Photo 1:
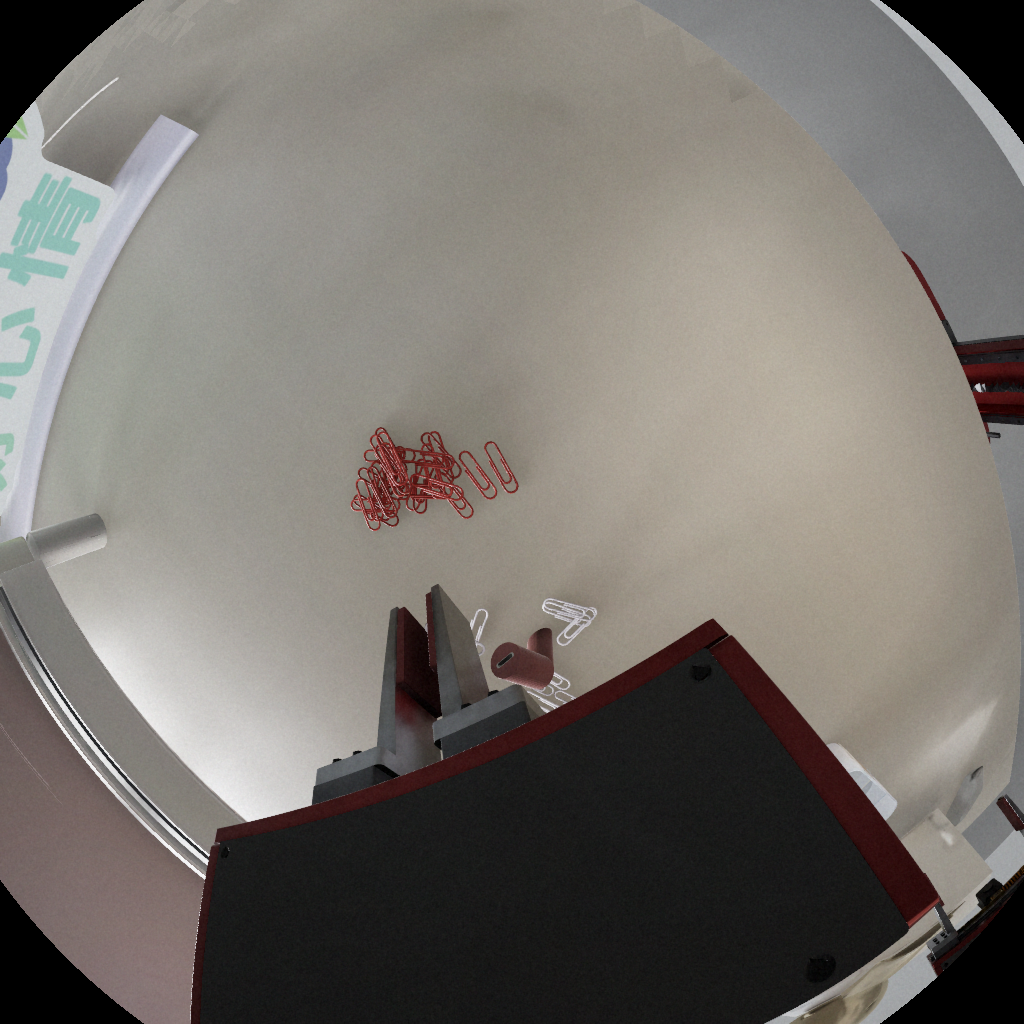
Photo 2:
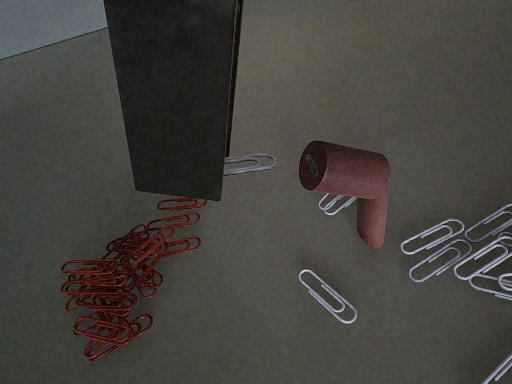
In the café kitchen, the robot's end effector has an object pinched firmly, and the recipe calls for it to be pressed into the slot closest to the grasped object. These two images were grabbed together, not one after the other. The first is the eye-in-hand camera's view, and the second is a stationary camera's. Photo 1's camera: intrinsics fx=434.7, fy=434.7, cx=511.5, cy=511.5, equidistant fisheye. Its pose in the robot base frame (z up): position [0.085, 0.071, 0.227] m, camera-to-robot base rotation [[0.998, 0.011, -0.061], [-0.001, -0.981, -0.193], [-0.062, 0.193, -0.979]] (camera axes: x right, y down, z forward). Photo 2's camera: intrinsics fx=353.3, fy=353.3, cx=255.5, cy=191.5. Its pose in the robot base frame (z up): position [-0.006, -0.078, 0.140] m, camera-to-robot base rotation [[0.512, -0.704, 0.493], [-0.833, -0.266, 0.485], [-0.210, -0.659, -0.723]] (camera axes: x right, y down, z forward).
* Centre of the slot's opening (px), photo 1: (505, 660)
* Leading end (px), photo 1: (483, 653)
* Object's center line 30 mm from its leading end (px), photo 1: (425, 624)
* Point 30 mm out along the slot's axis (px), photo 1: (459, 642)
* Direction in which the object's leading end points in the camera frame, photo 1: [0.77, 0.51, 0.38]
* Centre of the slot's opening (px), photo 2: (312, 165)
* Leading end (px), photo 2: (276, 159)
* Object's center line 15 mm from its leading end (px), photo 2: (233, 165)
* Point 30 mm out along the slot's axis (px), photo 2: (231, 151)
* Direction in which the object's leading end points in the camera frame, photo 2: [0.93, -0.17, 0.32]
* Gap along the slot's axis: 14.3 mm
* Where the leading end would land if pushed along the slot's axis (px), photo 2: (312, 165)
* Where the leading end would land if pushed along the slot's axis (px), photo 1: (504, 660)
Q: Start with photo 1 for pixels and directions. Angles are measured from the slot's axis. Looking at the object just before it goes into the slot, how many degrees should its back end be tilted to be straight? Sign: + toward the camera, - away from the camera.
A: +16.6°
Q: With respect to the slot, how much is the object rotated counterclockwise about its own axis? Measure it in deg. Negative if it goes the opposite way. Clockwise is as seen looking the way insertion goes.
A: 2.5
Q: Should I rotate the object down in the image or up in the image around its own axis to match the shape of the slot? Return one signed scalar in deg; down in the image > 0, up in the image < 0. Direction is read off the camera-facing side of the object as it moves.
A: 2.5
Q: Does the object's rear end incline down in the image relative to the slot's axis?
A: No
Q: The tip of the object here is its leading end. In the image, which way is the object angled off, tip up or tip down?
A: Tip down
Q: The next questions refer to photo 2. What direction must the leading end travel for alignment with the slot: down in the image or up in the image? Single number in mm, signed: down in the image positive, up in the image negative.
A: -0.1
